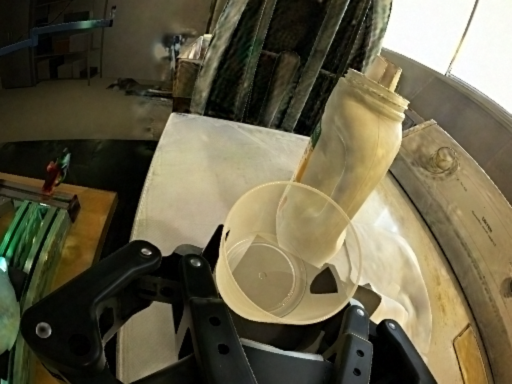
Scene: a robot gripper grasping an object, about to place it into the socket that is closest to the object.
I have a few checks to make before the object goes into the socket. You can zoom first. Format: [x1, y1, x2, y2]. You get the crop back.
[160, 124, 420, 384]
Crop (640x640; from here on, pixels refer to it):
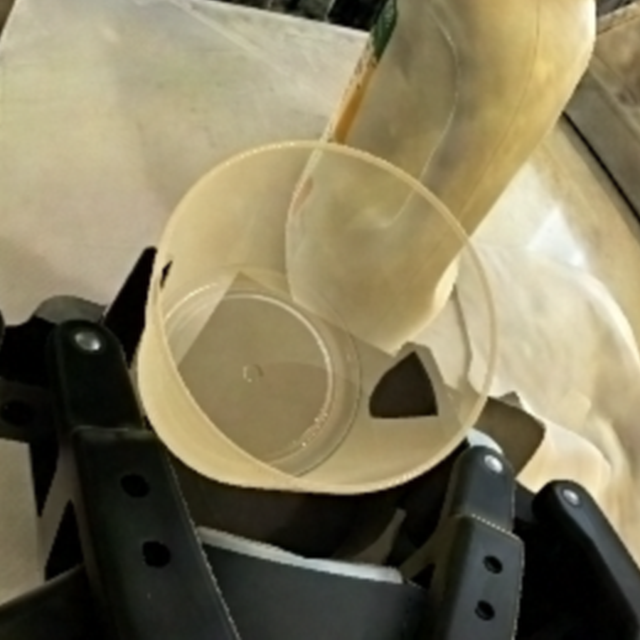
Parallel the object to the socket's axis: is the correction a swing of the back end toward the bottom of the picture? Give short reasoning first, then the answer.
Leading end at (251, 374)
50 mm back along its center line: (325, 315)
If it were straight, that would be at (329, 265)
The difference has a component of 47.9 px toward the bottom of the picture
At about 4.38 px/mm, that's 47.9 / 4.38 = 10.9 mm
Its back end leans asin(10.9 / 50) = 13° that way, so its leading end points toward the top of the picture
Answer: no
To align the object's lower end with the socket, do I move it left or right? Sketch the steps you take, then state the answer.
Leading end at (251, 374), socket at (306, 459)
Gap along the axis ≈ 19.1 mm
Pushed straight in, it lands at (231, 401)
Its miss has a component of 74.1 px left
Scale that way ≈ 3.29 px/mm
Offset = 74.1 / 3.29 = 22.5 mm
Answer: right
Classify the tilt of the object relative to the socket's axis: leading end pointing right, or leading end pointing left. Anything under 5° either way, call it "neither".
neither
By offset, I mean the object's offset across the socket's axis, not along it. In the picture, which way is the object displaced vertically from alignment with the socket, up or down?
Up
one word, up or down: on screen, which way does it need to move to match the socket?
down
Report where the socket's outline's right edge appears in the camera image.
(402, 460)
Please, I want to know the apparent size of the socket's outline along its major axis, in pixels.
216
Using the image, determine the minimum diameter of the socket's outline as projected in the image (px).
195
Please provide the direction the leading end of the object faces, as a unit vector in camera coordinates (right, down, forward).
[-0.25, 0.55, 0.80]
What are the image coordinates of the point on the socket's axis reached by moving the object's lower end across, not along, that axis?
(334, 439)
